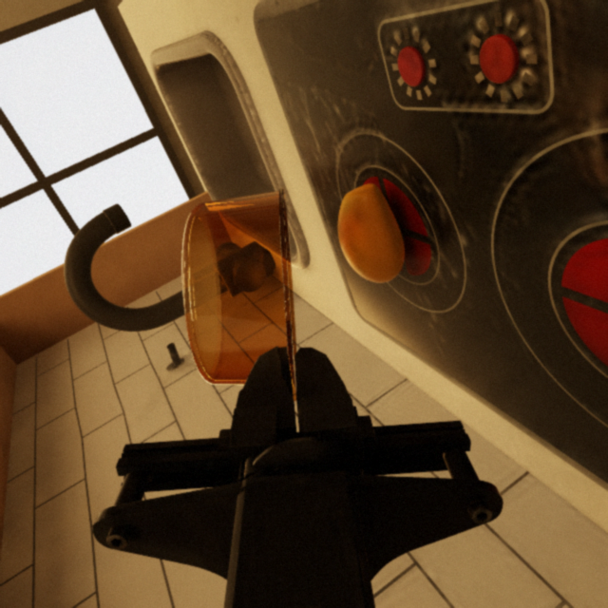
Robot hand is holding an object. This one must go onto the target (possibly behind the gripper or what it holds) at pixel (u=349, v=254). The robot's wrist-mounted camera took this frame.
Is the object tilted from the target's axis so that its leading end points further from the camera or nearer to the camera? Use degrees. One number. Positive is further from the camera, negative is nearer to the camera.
-15
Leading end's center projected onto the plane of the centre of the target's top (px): (349, 254)
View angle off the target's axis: 69°

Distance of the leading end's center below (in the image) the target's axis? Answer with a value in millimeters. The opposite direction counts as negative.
-0.3
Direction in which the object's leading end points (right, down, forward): [1.00, -0.07, 0.00]
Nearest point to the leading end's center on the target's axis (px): (291, 289)
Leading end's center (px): (291, 288)

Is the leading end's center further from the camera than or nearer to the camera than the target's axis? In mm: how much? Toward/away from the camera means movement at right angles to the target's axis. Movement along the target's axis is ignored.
Nearer, 0.4 mm
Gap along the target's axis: 31.3 mm
